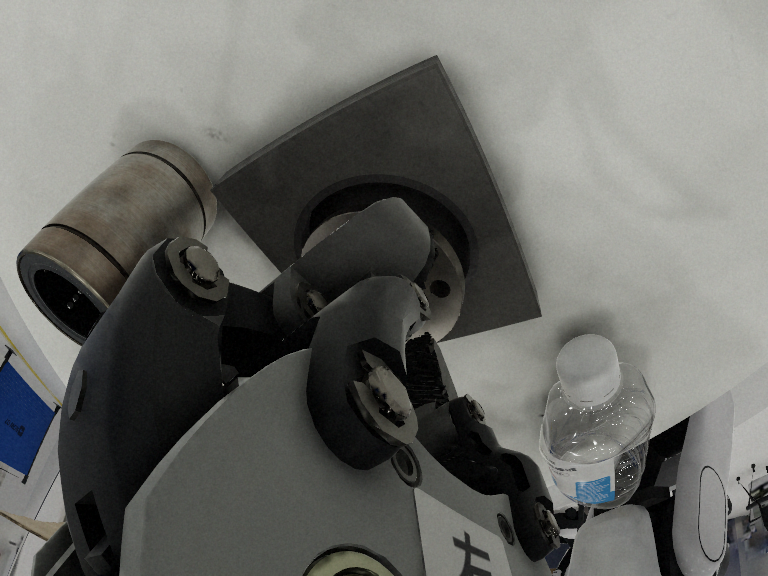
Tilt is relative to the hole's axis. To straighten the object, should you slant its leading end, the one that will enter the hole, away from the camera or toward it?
toward
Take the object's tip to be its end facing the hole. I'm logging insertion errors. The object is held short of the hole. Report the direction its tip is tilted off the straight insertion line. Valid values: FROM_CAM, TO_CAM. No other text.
FROM_CAM
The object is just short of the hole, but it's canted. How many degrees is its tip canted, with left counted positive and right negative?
-10.8°
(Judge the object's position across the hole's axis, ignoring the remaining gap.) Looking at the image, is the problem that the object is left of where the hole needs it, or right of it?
It's right of it.
